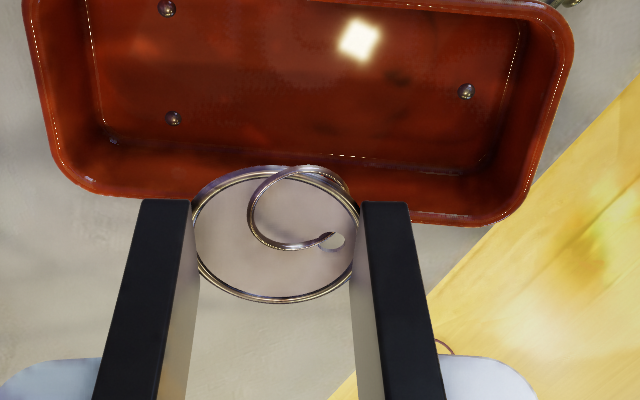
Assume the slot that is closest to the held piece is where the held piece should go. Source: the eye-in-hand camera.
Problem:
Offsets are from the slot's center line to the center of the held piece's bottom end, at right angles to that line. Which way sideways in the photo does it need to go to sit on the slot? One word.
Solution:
left

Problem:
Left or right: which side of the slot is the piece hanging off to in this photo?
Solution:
right

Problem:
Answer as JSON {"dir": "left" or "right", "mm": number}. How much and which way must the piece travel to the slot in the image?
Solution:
{"dir": "left", "mm": 1}

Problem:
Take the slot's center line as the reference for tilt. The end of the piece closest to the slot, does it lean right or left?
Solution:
It leans left.

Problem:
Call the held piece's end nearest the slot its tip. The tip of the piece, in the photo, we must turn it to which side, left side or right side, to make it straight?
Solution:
right

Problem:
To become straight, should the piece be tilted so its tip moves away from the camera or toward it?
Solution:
It should be tilted so its tip moves away from the camera.

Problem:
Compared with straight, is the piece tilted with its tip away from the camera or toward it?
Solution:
It's tilted with its tip toward the camera.

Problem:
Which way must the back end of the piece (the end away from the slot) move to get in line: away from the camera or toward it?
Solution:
Toward it

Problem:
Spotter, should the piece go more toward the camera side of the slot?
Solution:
Yes
